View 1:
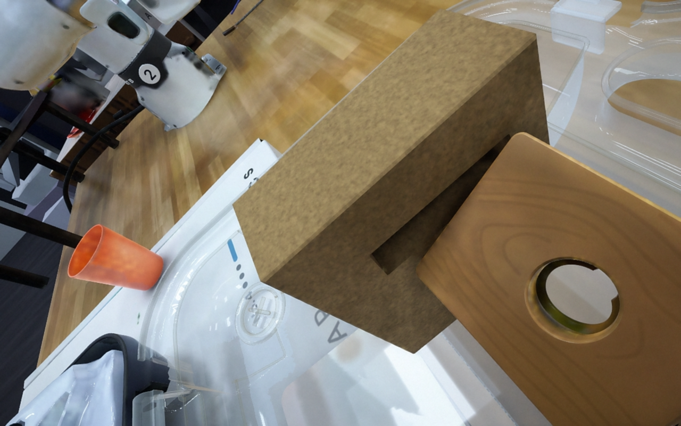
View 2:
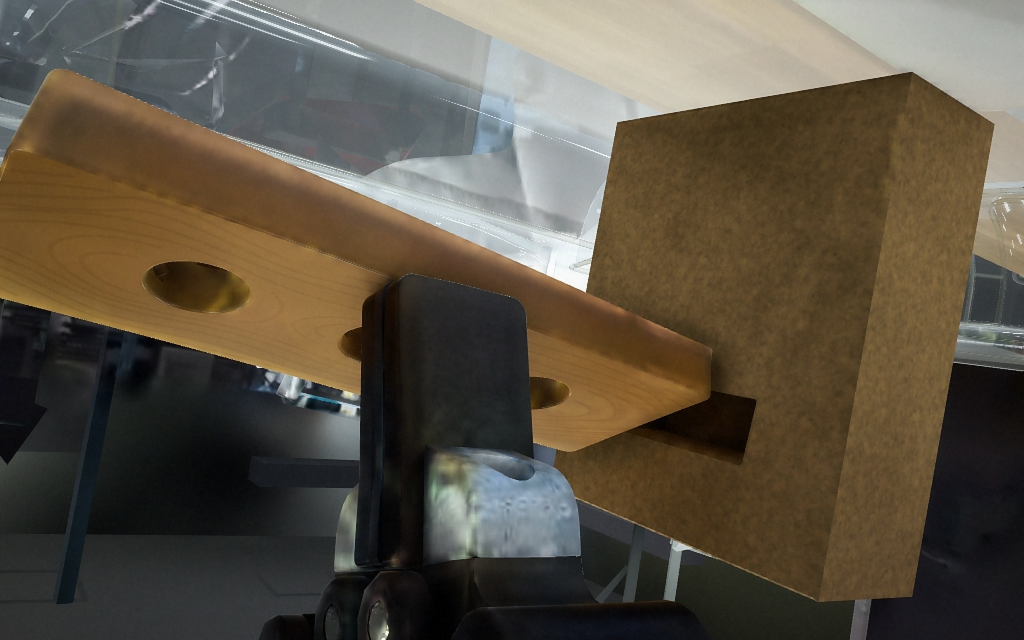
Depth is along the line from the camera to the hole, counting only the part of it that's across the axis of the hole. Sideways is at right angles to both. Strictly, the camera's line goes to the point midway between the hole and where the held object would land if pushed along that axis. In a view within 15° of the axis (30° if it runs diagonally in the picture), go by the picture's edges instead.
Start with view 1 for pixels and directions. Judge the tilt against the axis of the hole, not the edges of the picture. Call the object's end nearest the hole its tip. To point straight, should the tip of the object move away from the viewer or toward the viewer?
away

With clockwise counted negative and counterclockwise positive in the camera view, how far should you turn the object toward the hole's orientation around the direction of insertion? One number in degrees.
-28°

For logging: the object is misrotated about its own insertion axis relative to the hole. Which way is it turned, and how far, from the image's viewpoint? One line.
counterclockwise 28 degrees

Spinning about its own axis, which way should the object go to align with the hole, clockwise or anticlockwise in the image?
It should go clockwise.

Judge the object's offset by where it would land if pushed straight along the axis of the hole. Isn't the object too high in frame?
Yes

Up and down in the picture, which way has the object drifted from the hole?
Up

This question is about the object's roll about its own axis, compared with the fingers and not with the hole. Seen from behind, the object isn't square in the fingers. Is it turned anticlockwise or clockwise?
anticlockwise

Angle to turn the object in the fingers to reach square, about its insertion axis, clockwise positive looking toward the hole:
+5°

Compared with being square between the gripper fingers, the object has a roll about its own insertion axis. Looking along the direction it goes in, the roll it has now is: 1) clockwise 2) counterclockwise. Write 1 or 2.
2

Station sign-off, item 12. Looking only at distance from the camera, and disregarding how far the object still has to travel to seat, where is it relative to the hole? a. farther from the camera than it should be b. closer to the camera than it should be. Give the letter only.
a
